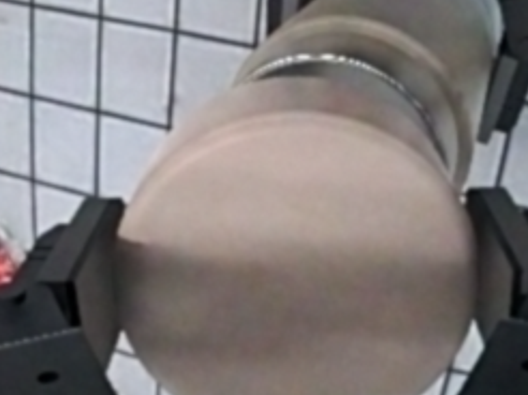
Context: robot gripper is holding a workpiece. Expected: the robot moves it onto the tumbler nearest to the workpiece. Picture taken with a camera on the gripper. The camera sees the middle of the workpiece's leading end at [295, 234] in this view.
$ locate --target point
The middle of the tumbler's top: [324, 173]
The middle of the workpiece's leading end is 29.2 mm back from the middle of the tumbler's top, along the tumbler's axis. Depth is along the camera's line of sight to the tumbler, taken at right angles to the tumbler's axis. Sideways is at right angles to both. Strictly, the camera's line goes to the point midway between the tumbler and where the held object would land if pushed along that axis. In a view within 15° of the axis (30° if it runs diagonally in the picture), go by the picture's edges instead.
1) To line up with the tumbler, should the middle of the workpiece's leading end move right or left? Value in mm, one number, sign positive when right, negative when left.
-1.6
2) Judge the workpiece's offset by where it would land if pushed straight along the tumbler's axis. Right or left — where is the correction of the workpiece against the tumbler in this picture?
Left
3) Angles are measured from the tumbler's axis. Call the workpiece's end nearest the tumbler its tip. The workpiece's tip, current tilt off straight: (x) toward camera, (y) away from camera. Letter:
y
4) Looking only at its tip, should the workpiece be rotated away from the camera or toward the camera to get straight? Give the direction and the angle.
Toward the camera, 11°
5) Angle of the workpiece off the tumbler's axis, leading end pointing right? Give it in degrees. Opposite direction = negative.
-12
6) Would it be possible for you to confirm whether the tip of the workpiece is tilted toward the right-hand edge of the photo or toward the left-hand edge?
It is tilted toward the left-hand edge.
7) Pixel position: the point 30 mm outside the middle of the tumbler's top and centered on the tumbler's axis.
[286, 234]
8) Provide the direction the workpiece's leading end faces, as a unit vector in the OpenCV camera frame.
[-0.02, -0.30, 0.95]
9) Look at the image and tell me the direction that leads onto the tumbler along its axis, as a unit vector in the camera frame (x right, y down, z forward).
[0.26, -0.35, 0.90]
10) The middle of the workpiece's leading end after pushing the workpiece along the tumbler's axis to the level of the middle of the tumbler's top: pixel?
[331, 175]
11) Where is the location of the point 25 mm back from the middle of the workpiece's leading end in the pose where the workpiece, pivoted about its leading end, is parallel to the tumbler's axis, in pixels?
[255, 300]
